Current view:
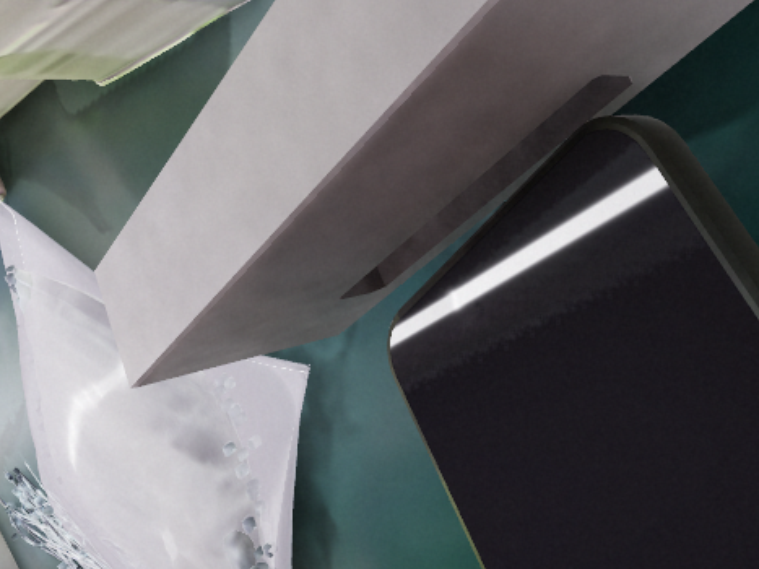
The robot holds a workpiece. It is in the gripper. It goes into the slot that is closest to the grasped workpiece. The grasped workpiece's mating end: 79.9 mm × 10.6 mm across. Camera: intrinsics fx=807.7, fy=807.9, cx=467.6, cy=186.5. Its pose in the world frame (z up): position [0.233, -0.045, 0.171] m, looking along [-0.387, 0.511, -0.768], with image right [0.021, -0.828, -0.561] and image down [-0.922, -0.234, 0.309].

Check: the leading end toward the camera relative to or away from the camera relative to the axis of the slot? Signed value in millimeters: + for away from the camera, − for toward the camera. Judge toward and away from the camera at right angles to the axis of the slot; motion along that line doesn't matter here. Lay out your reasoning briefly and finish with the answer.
Leading end at x=491, y=228, slot at x=467, y=204
Gap along the axis ≈ 6.7 mm
Pushed straight in, it lands at x=476, y=196
Its miss has a component of 2.8 px toward the camera
Scale that way ≈ 1.54 px/mm
Offset = 2.8 / 1.54 = 1.8 mm
Answer: -1.8
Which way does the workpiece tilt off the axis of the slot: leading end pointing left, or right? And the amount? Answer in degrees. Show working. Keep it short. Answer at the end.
Leading end at x=491, y=228
50 mm back along its center line: x=635, y=486
If it were straight, that would be at x=619, y=493
The difference has a component of 16.8 px right
At about 6.14 px/mm, that's 16.8 / 6.14 = 2.7 mm
Its back end leans asin(2.7 / 50) = 3° that way, so its leading end points left
Answer: left, 3 degrees
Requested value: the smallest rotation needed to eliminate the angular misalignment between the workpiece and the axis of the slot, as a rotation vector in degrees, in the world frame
[0, -2, -5]
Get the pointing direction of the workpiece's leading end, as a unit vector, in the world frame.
[0.59, 0.75, -0.29]
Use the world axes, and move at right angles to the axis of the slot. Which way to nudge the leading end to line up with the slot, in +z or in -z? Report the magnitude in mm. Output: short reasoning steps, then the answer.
Move right ≈ -2.1 mm, along [0.42, -0.64, -0.64]
Move away from the camera ≈ 1.8 mm, along [-0.62, 0.31, -0.72]
z: -2.1 × -0.64 + 1.8 × -0.72 = 0.0 mm
Answer: 0.0 mm
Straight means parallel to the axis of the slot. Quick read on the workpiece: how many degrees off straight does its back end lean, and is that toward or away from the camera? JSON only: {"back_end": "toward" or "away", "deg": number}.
{"back_end": "toward", "deg": 4}
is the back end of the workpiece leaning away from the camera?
no
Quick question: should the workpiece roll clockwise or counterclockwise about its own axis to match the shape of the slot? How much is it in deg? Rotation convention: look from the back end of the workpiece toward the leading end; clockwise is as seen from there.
clockwise, 1 degree
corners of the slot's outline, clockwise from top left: x=336, y=300, x=597, y=75, x=641, y=76, x=380, y=290
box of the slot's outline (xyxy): [336, 75, 641, 300]
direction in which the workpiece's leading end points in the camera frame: [-0.45, -0.81, 0.37]
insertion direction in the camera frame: [-0.41, -0.86, 0.31]
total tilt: 5 degrees
